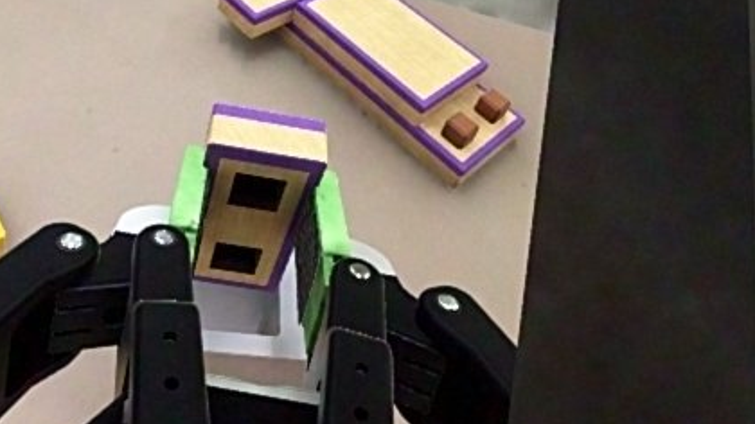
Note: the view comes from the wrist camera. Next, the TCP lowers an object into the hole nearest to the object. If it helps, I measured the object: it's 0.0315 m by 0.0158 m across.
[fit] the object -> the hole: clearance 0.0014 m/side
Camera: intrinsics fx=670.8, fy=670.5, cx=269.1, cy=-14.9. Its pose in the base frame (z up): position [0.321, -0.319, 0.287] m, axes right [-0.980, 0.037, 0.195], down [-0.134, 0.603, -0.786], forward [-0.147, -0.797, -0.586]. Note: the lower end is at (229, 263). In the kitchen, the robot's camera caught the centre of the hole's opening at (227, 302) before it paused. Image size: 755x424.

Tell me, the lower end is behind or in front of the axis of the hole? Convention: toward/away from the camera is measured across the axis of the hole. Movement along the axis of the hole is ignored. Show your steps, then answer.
Lower end at (229, 263), hole at (227, 302)
Gap along the axis ≈ 12.5 mm
Pushed straight in, it lands at (222, 284)
Its miss has a component of 16.0 px away from the viewer
Scale that way ≈ 2.93 px/mm
Offset = 16.0 / 2.93 = 5.5 mm
=> behind
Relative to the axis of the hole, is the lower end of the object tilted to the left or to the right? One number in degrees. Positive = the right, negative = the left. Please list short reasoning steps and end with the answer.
Lower end at (229, 263)
50 mm back along its center line: (259, 164)
If it were straight, that would be at (258, 165)
The difference has a component of 1.4 px to the right
At about 3.64 px/mm, that's 1.4 / 3.64 = 0.4 mm
Its top leans asin(0.4 / 50) = 0° that way
=> 0
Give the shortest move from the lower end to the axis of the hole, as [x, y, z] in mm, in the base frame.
[-1.7, 6.1, 0.0]
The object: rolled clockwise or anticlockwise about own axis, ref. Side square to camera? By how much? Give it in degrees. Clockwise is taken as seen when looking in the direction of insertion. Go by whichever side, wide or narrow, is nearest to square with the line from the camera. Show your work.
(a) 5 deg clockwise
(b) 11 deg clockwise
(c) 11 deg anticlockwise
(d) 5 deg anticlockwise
Across its lower end, its midline runs from (180, 256) to (277, 271)
Square to the camera, that would run from (182, 247) to (276, 279)
So it's rolled about 11° anticlockwise
=> c
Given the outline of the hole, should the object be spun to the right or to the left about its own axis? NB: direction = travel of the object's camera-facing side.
right
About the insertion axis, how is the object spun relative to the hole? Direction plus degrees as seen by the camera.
CW 3°
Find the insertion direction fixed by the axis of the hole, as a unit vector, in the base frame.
[0.00, 0.00, -1.00]
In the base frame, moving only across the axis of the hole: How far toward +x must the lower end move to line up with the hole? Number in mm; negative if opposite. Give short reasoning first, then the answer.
Move to the right ≈ 3.3 mm, along [-0.96, 0.27, 0.00]
Move away from the viewer ≈ -5.5 mm, along [-0.27, -0.96, 0.00]
x: 3.3 × -0.96 + -5.5 × -0.27 = -1.7 mm
=> -1.7
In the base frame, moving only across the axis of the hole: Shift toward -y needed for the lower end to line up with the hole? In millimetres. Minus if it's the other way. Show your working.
Move to the right ≈ 3.3 mm, along [-0.96, 0.27, 0.00]
Move away from the viewer ≈ -5.5 mm, along [-0.27, -0.96, 0.00]
y: 3.3 × 0.27 + -5.5 × -0.96 = 6.2 mm
=> -6.2
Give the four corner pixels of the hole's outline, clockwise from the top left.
(178, 270), (279, 280), (280, 337), (171, 326)
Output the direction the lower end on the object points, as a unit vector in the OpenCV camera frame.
[-0.21, 0.79, 0.58]
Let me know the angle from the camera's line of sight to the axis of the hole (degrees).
29 deg
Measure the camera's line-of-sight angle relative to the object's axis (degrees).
32 deg
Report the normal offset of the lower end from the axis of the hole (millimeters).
6.4 mm
